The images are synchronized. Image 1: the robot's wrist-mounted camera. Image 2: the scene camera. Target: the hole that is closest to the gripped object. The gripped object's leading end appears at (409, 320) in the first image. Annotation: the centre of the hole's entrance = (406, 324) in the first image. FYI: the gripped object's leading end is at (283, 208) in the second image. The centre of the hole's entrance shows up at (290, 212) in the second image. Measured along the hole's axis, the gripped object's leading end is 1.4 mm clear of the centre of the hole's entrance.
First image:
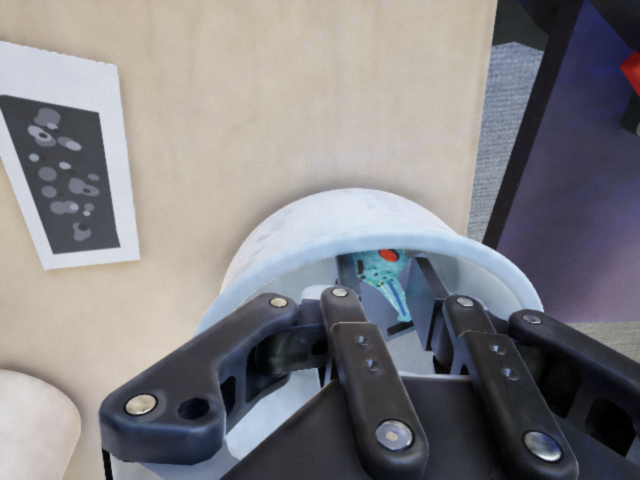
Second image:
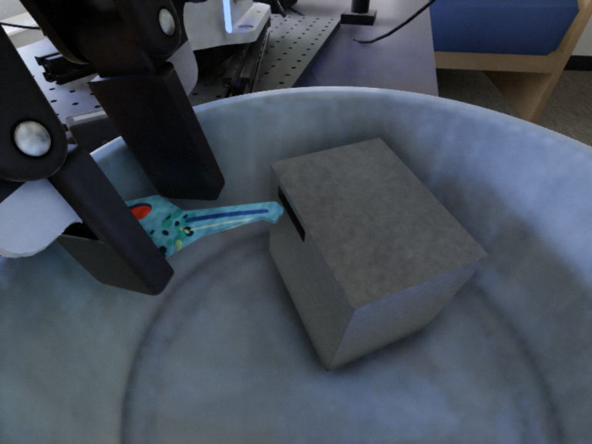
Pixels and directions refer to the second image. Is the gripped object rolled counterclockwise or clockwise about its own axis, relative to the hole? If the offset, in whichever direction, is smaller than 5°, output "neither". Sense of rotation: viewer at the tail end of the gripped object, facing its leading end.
neither

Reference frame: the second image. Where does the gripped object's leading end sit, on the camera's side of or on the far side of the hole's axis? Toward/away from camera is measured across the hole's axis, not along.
far side

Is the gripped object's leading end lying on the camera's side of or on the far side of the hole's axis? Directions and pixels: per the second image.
far side

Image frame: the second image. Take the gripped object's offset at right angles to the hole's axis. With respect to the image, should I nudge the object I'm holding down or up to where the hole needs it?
down

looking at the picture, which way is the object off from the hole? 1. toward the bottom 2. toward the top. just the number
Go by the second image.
2

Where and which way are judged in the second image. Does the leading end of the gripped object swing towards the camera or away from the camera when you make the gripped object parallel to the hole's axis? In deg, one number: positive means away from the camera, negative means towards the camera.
3

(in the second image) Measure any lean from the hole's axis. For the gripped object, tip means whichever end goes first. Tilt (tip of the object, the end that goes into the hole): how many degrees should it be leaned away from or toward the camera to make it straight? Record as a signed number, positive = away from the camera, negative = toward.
3°

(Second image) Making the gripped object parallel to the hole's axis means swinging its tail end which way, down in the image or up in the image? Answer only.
down

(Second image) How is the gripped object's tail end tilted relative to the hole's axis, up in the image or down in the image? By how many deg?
up, 6°
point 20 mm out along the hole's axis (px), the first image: (385, 298)
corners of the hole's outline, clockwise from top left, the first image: (386, 328), (425, 312), (427, 320), (387, 336)
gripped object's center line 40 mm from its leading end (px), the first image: (375, 262)
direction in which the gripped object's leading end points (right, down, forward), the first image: [0.46, 0.71, 0.53]
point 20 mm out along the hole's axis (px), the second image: (226, 230)
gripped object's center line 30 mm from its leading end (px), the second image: (181, 225)
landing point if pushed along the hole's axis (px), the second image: (287, 207)
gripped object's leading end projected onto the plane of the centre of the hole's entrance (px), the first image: (410, 322)

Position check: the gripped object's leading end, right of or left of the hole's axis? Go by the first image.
right

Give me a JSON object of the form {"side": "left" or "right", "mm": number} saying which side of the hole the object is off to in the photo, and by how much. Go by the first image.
{"side": "right", "mm": 2}
